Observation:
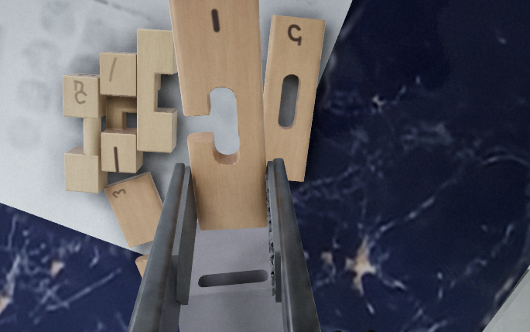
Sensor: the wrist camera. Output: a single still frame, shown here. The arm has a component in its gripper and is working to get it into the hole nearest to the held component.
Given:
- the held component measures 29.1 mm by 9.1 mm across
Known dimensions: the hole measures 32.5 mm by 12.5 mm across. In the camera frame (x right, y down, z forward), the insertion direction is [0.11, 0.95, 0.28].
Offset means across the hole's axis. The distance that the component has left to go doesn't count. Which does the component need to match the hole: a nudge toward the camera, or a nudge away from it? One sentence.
It needs a nudge away from the camera.

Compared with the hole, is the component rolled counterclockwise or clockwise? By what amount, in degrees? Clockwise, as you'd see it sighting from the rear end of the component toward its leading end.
1.2 degrees clockwise

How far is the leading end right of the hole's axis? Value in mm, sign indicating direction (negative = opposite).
+3

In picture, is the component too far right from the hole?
Yes

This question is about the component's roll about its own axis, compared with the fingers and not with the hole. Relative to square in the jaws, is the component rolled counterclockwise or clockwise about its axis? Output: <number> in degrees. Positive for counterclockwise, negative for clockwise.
+0.1

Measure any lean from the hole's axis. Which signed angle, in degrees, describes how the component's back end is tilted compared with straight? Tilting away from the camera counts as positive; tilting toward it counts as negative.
-14.4°

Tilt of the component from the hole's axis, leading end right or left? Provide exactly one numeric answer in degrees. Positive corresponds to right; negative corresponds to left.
-1.3

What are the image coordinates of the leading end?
(233, 223)

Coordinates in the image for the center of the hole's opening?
(233, 278)

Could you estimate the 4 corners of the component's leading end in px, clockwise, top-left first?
(199, 218), (268, 215), (269, 228), (198, 231)

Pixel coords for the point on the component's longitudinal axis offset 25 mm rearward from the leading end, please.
(229, 170)

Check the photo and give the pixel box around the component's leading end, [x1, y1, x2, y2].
[198, 215, 269, 231]

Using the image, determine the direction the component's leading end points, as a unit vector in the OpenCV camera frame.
[0.07, 0.86, 0.51]

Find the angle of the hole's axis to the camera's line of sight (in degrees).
63.4

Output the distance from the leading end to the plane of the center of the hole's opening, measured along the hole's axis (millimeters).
32

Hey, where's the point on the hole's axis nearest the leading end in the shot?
(224, 212)

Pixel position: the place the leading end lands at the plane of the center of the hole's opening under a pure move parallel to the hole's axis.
(242, 292)
